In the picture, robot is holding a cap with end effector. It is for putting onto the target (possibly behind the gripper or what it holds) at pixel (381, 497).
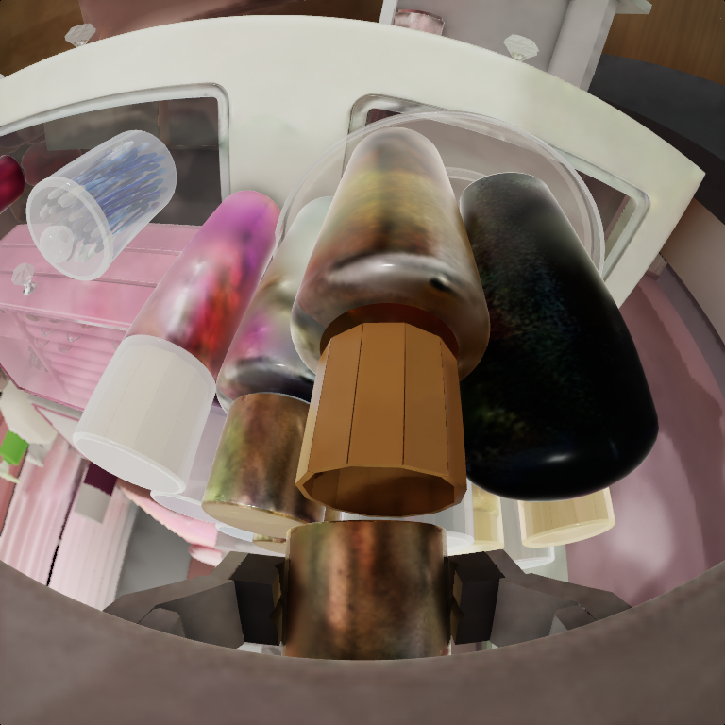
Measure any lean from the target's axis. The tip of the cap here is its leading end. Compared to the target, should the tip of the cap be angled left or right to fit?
Right.
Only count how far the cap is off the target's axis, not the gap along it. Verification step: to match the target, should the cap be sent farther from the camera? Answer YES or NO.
NO
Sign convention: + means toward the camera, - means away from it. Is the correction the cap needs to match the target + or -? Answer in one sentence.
The correction is +.
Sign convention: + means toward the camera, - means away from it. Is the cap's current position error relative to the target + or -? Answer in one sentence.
The error is -.
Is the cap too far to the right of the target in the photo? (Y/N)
N
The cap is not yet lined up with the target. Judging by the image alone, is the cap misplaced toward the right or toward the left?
Toward the left
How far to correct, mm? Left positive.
-2.6 mm
